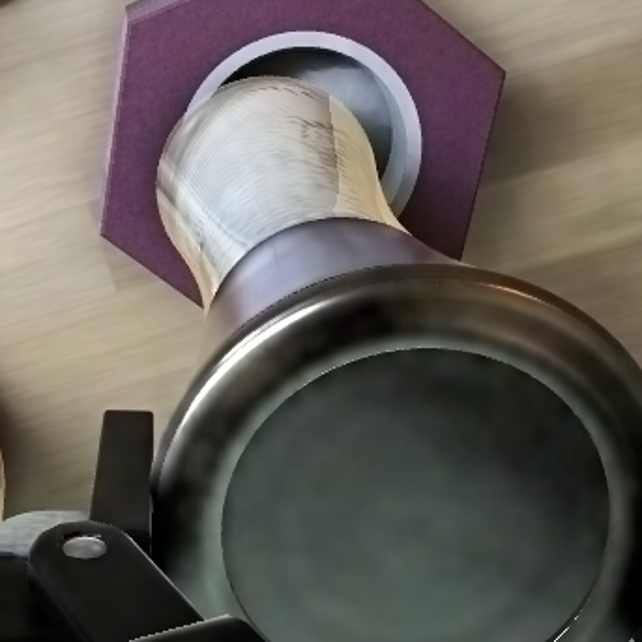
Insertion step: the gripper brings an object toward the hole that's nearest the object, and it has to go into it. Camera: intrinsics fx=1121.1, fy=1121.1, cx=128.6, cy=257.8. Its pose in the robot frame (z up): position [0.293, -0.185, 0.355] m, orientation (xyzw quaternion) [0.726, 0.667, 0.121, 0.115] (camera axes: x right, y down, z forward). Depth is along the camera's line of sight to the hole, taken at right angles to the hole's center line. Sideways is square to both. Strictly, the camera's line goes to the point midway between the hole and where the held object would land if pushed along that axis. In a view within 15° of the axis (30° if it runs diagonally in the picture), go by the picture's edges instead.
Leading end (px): (265, 185)
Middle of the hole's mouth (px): (299, 155)
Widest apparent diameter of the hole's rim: 219 px
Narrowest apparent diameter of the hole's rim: 206 px
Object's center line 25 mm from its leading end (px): (274, 207)
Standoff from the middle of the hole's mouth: 11.0 mm
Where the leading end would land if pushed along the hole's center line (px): (260, 175)
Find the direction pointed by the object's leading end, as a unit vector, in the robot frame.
[0.05, 0.04, -1.00]
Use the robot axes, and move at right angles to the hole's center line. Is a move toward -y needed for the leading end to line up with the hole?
No
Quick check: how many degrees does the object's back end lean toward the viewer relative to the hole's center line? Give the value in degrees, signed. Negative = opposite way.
4
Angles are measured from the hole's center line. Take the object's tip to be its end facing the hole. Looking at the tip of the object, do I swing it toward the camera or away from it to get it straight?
Toward
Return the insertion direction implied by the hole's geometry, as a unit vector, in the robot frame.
[0.00, 0.00, -1.00]
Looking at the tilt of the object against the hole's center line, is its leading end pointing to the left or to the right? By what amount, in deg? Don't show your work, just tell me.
Right, 1°
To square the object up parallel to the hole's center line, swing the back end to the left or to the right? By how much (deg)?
Right, 1°
